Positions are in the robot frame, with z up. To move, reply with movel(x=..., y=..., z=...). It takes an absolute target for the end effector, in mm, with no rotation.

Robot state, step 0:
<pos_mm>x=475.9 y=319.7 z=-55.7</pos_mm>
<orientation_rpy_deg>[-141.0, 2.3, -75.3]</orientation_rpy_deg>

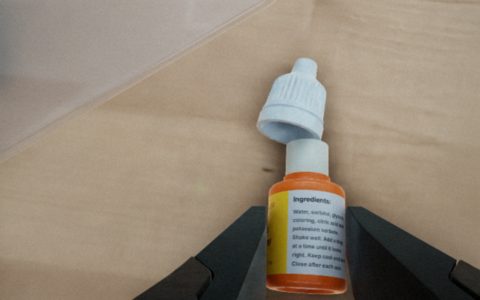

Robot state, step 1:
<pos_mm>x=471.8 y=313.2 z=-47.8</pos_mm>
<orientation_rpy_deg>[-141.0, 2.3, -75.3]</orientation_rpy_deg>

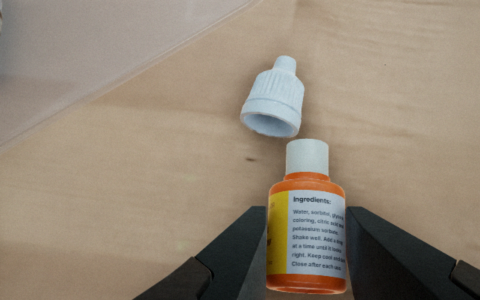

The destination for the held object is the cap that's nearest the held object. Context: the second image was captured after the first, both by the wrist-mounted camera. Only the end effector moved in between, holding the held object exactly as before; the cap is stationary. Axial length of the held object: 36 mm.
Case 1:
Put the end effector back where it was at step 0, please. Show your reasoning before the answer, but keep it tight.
Now at x=471.8 y=313.2 z=-47.8
Move by x=4.1 y=6.5 z=-7.9
x: 471.8 + 4.1 = 475.9
y: 313.2 + 6.5 = 319.7
z: -47.8 - 7.9 = -55.7
=> movel(x=475.9, y=319.7, z=-55.7)

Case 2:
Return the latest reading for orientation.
[-141.0, 2.3, -75.3]
